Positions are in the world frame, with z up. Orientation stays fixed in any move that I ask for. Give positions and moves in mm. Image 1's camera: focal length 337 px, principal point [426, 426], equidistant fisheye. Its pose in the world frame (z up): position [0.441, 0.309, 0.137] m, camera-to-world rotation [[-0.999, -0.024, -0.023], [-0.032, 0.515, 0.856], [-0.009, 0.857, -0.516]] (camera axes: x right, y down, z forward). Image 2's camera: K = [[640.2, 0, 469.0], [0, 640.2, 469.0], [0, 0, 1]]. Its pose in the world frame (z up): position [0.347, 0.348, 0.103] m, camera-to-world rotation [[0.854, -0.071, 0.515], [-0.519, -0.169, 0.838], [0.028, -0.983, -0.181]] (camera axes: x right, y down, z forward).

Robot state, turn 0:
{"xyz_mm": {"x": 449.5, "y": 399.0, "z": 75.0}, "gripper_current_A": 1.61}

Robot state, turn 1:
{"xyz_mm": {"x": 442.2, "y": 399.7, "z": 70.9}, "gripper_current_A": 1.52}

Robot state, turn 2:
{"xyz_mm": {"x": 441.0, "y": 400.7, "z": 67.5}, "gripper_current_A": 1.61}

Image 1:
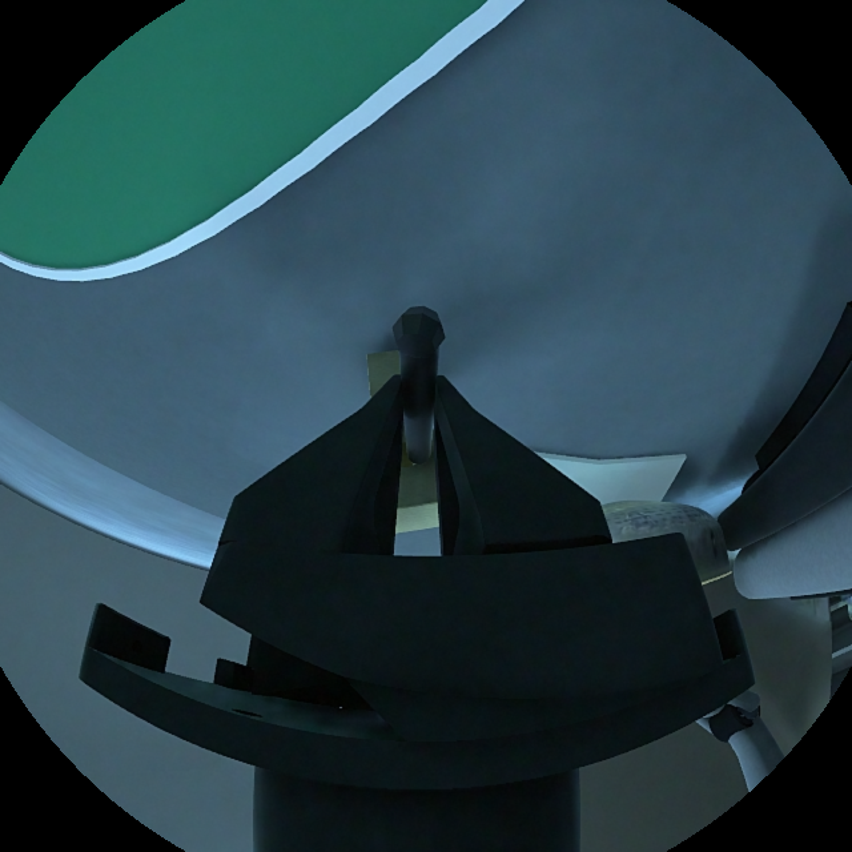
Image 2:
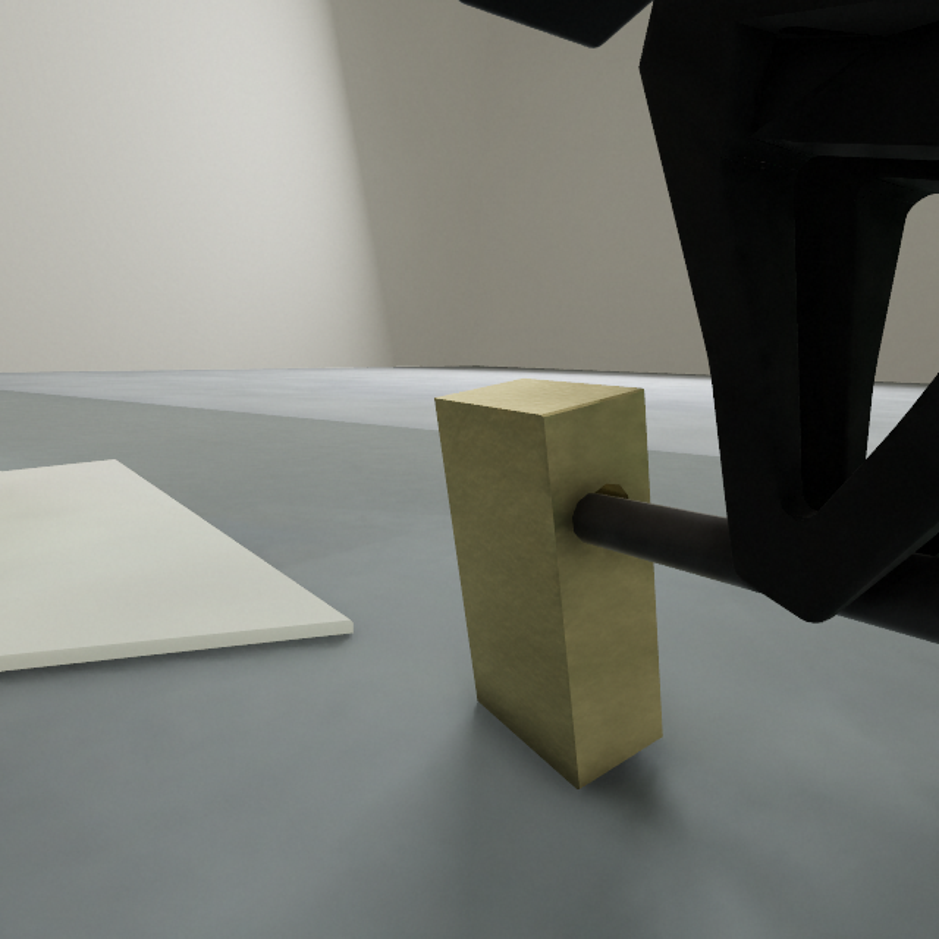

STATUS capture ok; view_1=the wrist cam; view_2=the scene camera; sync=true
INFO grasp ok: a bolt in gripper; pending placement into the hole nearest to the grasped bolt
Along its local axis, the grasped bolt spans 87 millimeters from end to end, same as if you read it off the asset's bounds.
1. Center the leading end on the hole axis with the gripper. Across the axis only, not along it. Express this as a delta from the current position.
{"x": 6.1, "y": 0.0, "z": 0.4}
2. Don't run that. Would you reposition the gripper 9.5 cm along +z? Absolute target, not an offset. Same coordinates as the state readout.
{"x": 441.0, "y": 400.7, "z": 162.5}
